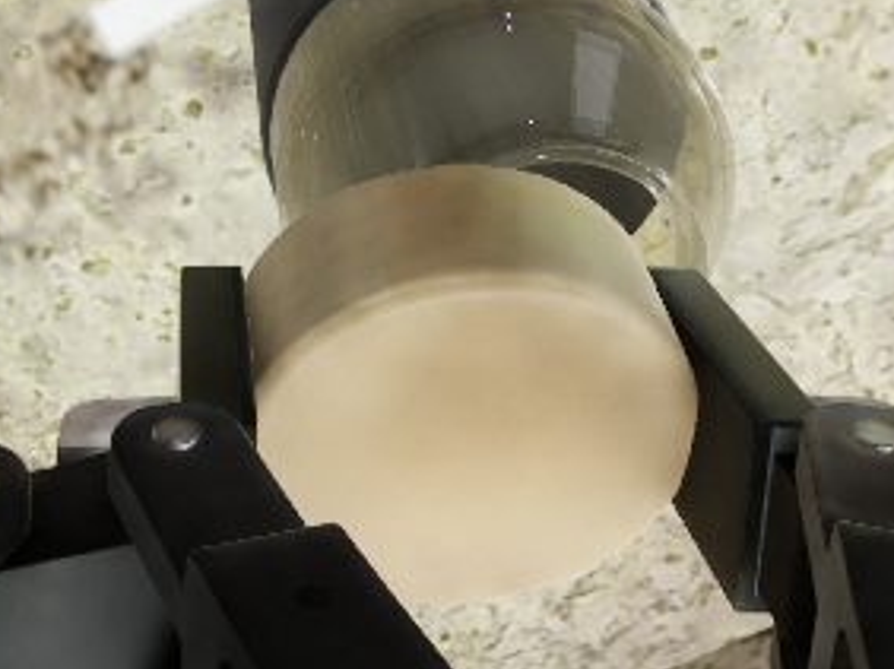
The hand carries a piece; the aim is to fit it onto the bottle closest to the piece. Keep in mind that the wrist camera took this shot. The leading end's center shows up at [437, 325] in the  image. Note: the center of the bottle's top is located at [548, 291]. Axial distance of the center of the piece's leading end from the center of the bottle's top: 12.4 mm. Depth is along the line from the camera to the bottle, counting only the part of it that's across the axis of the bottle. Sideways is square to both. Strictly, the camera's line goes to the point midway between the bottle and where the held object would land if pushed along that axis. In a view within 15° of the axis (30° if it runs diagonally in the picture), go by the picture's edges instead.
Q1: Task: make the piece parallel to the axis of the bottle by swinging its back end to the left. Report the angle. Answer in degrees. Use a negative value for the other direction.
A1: -2.9
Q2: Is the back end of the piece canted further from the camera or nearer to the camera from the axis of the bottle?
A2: Further
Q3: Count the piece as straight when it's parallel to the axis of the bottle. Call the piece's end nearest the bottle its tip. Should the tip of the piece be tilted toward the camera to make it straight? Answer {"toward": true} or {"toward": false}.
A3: {"toward": false}
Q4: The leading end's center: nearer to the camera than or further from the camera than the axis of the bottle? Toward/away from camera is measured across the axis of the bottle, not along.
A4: Nearer
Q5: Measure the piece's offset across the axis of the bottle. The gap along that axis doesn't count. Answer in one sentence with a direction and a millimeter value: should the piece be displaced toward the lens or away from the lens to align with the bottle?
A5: It should be displaced 8.6 mm away from the lens.
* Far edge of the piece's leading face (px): [494, 462]
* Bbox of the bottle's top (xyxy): [390, 148, 710, 422]
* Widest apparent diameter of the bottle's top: 323 px
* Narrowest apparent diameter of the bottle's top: 270 px
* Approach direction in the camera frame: [-0.01, -0.37, 0.93]
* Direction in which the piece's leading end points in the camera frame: [-0.02, -0.52, 0.86]
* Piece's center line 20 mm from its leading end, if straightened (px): [467, 428]
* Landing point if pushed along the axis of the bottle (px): [422, 272]
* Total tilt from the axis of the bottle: 9.4°
